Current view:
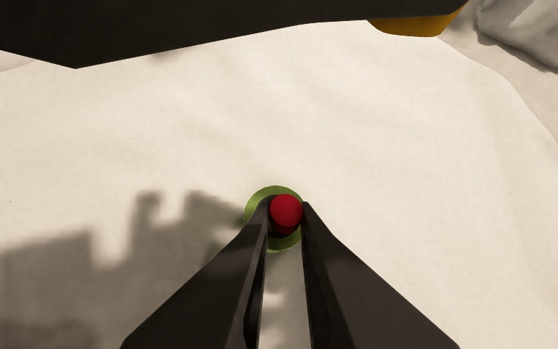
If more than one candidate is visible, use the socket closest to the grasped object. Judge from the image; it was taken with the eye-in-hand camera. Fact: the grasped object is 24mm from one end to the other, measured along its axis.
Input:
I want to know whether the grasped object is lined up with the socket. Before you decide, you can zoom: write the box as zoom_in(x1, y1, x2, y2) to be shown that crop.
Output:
zoom_in(250, 150, 350, 250)
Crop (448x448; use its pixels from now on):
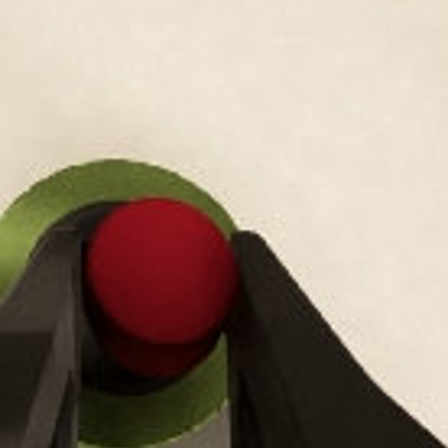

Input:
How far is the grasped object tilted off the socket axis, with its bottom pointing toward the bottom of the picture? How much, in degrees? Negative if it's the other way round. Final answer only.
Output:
-4

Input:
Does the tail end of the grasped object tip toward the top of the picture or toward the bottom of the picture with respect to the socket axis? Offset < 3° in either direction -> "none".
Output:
down

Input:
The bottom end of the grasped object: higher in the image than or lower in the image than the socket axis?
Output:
lower

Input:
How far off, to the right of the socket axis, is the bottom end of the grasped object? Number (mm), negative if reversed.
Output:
3.7

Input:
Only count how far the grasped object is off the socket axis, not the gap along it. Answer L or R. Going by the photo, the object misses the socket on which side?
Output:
R

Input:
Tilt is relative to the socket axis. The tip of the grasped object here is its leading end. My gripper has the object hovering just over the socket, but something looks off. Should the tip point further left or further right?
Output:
Further left.

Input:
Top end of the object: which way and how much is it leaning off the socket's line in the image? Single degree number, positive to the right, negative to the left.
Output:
-2°
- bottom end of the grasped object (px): (154, 300)
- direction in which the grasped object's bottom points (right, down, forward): [-0.08, 0.30, 0.95]
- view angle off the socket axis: 13°
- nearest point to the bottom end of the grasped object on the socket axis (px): (124, 290)
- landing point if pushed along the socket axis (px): (150, 306)
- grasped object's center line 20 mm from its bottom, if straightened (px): (183, 263)
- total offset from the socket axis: 3.9 mm
